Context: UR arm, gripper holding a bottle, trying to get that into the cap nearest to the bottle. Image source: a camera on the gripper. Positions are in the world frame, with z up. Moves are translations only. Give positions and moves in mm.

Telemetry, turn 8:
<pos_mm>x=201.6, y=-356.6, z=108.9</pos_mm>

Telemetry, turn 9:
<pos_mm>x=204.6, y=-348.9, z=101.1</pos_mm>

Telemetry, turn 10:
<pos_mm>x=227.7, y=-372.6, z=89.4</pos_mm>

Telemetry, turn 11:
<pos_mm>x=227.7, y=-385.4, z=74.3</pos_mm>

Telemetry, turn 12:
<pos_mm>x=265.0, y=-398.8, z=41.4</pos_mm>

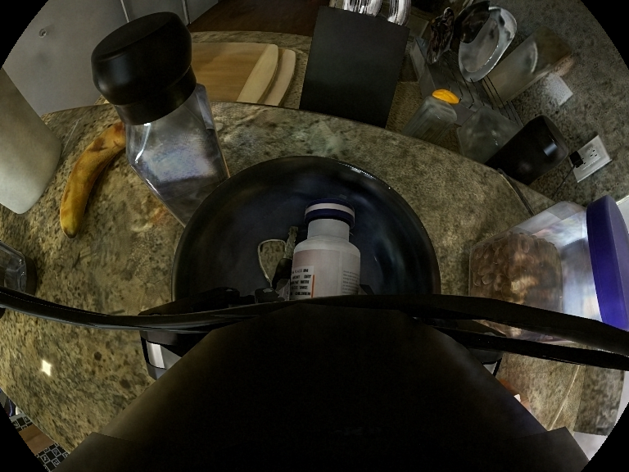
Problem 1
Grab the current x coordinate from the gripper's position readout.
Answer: 265.0 mm
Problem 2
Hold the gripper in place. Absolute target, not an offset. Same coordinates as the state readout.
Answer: x=265.0, y=-398.8, z=41.4
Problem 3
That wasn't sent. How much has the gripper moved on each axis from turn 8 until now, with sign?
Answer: x=63.4, y=-42.2, z=-67.5
